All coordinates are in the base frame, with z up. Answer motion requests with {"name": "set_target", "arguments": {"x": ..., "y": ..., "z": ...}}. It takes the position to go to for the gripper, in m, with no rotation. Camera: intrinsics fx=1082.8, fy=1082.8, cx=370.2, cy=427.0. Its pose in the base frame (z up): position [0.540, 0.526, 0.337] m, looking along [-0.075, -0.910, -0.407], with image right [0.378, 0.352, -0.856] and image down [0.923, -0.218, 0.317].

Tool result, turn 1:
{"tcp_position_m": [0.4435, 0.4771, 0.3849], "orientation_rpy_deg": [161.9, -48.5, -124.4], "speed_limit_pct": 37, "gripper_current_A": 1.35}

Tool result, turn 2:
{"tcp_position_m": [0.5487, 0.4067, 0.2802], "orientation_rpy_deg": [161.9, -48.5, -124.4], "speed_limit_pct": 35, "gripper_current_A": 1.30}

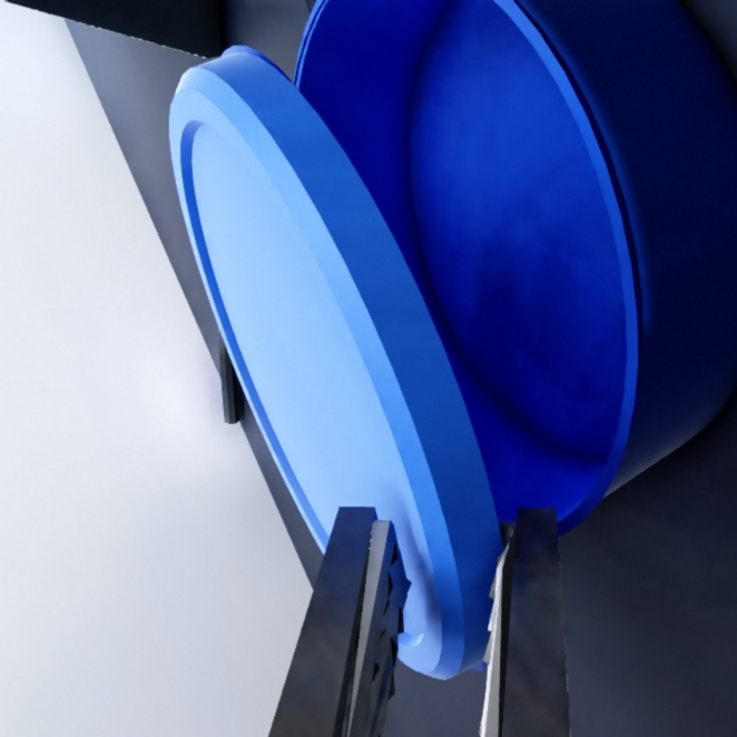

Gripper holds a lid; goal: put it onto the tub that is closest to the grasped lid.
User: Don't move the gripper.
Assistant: {"name": "set_target", "arguments": {"x": 0.5487, "y": 0.4067, "z": 0.2802}}
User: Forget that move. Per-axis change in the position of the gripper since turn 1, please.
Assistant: [0.1052, -0.0704, -0.1047]
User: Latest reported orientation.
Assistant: [161.9, -48.5, -124.4]
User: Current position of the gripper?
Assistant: [0.5487, 0.4067, 0.2802]
